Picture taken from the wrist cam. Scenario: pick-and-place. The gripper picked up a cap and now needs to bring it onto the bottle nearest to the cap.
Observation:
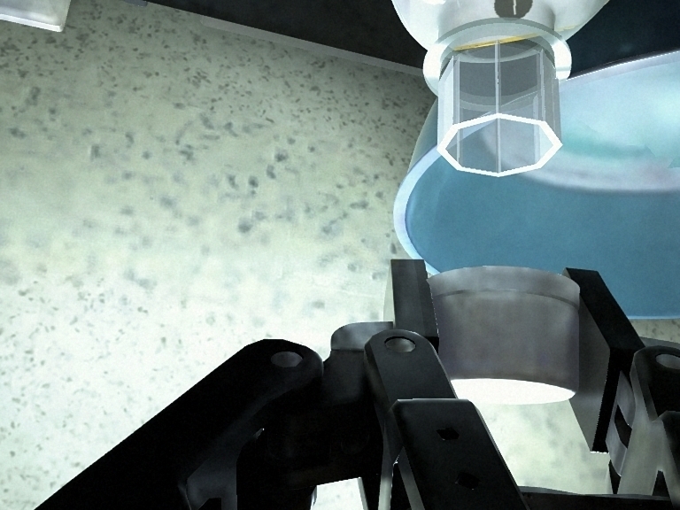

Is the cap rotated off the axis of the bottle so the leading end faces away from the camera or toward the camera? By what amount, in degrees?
toward, 7 degrees
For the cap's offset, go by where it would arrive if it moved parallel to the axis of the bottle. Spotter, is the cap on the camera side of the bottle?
No
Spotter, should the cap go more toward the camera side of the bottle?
Yes
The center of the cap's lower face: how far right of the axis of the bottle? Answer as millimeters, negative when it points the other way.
-0.4
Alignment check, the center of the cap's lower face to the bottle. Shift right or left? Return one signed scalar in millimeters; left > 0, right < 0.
-0.4
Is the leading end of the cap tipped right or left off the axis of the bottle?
right
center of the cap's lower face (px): (499, 286)
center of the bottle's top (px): (498, 147)
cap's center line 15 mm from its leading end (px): (498, 358)
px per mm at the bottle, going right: 4.7
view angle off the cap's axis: 75 degrees
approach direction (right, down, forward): [0.06, -0.92, 0.39]
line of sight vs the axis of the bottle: 59 degrees
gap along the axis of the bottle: 31.7 mm
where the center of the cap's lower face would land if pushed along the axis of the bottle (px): (496, 152)
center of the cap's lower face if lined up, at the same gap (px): (501, 282)
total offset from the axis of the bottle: 2.2 mm
